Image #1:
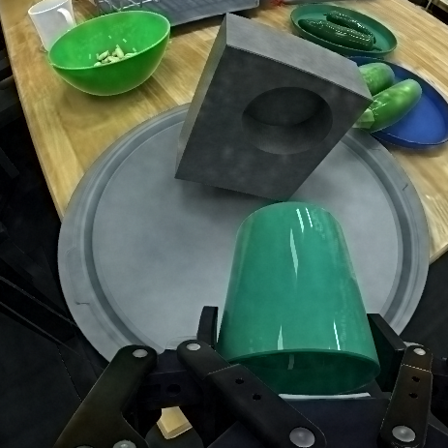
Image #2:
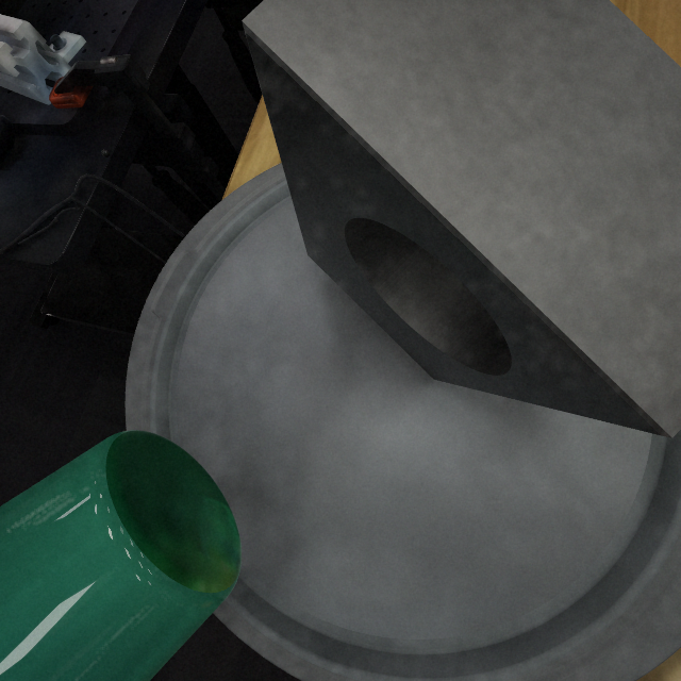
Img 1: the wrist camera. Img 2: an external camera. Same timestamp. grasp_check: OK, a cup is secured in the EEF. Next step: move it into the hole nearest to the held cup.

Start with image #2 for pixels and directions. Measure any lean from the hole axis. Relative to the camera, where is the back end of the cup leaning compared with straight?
Toward the camera

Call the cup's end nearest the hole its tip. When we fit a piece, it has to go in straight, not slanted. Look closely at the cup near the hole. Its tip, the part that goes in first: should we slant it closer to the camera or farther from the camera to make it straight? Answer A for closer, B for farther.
A

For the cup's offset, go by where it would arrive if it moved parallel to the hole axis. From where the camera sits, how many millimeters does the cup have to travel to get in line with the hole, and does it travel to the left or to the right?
8 mm, to the right

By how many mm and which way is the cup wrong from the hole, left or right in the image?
8 mm left

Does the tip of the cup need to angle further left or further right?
Further left

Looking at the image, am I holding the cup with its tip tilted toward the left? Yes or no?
No

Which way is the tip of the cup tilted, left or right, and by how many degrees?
Right, 5.9 degrees
